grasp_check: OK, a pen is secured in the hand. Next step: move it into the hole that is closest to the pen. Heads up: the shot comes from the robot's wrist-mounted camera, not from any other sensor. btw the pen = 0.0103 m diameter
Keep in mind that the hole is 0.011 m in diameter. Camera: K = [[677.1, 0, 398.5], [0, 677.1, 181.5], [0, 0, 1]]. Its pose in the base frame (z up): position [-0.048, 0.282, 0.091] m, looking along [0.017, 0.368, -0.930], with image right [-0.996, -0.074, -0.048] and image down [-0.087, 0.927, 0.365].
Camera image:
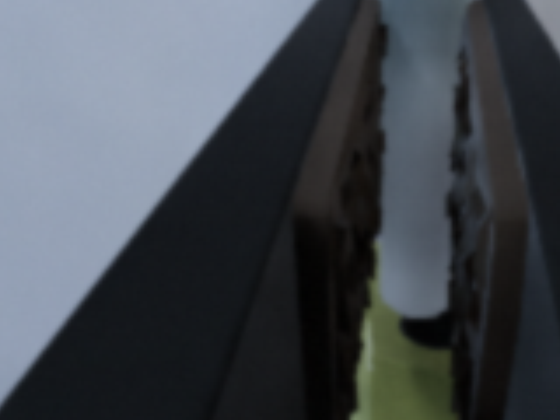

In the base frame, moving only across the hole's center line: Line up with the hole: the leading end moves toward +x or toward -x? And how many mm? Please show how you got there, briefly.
Move to the right ≈ 3.3 mm, along [-1.00, -0.07, 0.01]
Move away from the viewer ≈ 0.0 mm, along [-0.01, 0.00, -1.00]
x: 3.3 × -1.0 + 0.0 × -0.01 = -3.3 mm
So: 3.3 mm -x
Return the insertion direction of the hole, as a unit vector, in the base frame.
[-0.07, 1.00, 0.00]
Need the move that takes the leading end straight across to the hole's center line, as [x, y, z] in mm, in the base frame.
[-3.3, -0.2, 0.0]
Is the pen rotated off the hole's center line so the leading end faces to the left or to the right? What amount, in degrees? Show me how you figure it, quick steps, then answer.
Leading end at [418, 305]
30 mm back along its center line: [423, 84]
If it were straight, that would be at [421, 82]
The difference has a component of 2.1 px to the right
At about 8.63 px/mm, that's 2.1 / 8.63 = 0.2 mm
Its tail end leans asin(0.2 / 30) = 0° that way
So: 0 degrees
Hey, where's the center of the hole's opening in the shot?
[442, 324]
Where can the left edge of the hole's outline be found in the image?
[401, 322]
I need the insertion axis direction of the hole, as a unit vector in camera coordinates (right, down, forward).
[0.00, 0.93, 0.37]
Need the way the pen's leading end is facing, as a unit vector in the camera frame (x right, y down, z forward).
[-0.01, 0.92, 0.39]
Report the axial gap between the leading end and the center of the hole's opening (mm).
2.8
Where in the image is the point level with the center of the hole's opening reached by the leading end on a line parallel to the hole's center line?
[418, 323]
